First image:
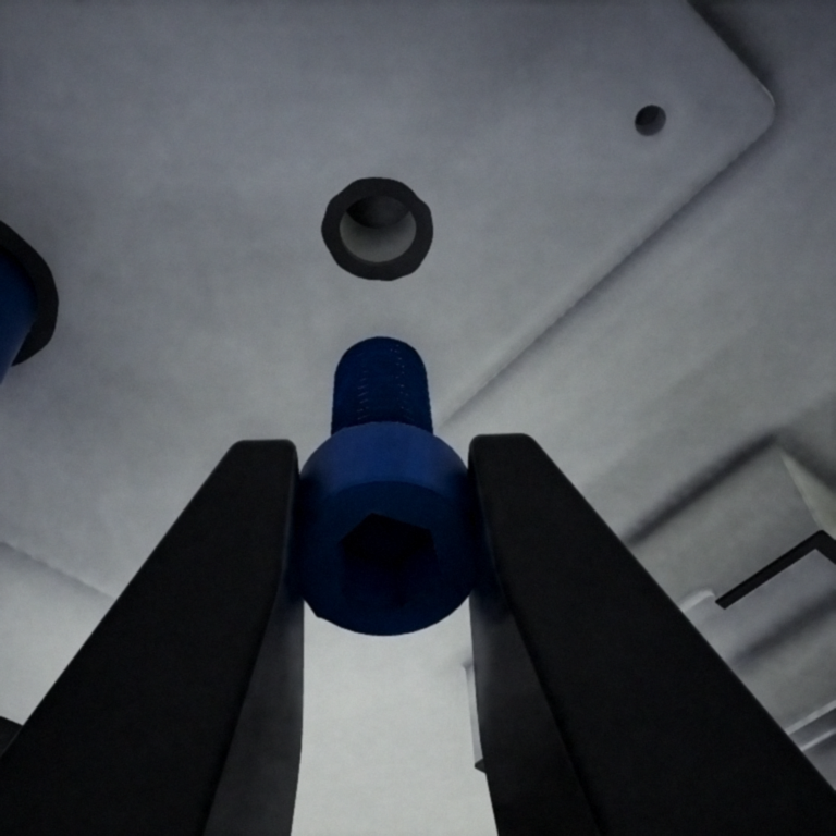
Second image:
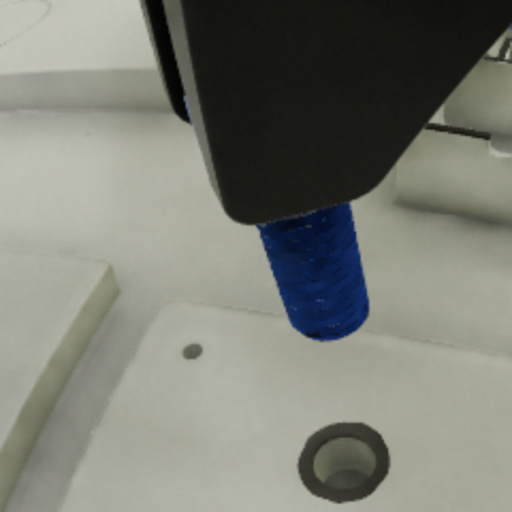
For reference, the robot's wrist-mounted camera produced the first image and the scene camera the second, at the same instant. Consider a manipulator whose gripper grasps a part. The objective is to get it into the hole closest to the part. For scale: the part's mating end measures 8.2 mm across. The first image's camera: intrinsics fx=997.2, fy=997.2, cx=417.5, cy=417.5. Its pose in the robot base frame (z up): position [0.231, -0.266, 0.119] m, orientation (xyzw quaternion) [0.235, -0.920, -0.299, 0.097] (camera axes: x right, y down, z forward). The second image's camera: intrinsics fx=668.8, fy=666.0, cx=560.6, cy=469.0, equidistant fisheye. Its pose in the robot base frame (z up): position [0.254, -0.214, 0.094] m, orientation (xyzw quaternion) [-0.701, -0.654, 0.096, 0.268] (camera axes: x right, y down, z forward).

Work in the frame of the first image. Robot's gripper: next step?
Swing the part's tail end 8° farther from the camera, pivoting on its leading end. Then slide it straight in.
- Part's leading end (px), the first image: [380, 375]
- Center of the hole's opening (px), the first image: [378, 231]
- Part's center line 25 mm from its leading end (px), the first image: [385, 534]
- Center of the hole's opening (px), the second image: [344, 460]
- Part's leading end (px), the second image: [329, 310]
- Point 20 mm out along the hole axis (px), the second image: [334, 368]
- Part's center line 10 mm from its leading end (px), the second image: [310, 240]
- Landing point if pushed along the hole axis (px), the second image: [343, 460]
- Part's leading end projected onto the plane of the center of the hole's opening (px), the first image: [378, 230]
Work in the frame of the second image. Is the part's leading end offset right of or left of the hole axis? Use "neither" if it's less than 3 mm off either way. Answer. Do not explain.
neither
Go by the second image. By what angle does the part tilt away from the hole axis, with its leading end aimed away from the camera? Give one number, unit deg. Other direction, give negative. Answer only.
3
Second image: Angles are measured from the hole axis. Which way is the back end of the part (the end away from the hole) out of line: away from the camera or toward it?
Toward it
